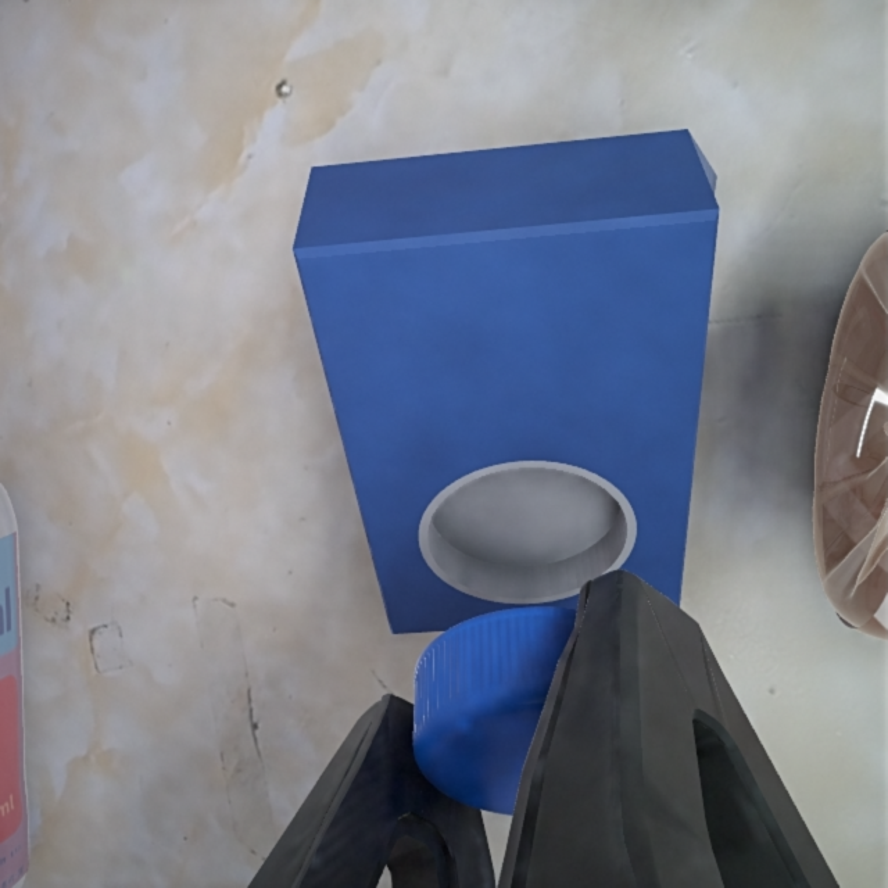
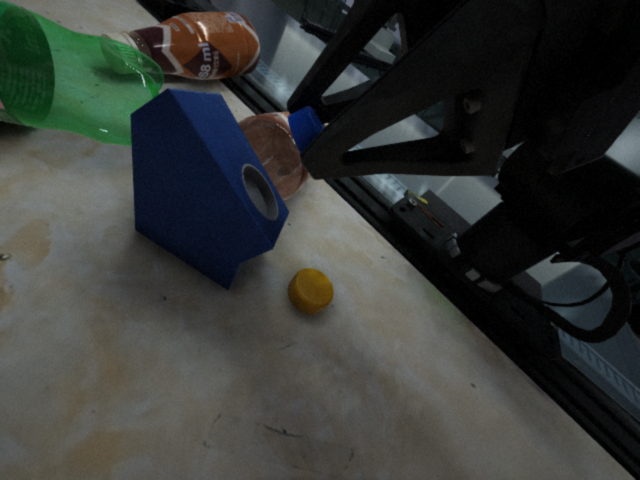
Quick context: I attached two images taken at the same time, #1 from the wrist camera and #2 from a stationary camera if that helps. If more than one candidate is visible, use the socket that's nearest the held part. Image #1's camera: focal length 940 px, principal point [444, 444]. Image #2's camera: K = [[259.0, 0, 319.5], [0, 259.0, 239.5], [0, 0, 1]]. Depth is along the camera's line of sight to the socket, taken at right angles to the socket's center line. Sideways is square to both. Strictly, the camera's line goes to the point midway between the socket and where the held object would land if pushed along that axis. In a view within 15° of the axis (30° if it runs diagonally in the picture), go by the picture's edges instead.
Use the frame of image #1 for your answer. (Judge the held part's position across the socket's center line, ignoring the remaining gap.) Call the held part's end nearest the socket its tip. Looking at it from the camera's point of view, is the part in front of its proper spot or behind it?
front
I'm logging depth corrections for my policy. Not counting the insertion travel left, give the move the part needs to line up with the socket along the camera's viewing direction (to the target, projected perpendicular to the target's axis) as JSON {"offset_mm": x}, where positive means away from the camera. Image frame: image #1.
{"offset_mm": 11.2}
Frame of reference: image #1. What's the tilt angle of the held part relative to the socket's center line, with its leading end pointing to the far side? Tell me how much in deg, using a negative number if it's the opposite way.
-1
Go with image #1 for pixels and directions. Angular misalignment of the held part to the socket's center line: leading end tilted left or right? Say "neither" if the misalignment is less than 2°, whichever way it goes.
neither
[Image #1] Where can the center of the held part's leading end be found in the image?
[538, 679]
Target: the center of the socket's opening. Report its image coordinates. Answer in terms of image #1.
[526, 538]
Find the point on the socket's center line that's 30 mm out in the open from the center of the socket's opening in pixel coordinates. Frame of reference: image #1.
[539, 714]
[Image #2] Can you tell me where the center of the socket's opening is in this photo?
[261, 192]
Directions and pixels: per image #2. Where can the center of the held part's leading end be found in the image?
[303, 145]
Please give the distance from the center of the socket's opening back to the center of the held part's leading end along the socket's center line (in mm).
31.8 mm
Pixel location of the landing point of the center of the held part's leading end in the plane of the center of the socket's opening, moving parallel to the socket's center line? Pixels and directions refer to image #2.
[250, 173]
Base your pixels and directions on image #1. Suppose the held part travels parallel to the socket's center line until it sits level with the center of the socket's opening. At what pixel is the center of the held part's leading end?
[524, 487]
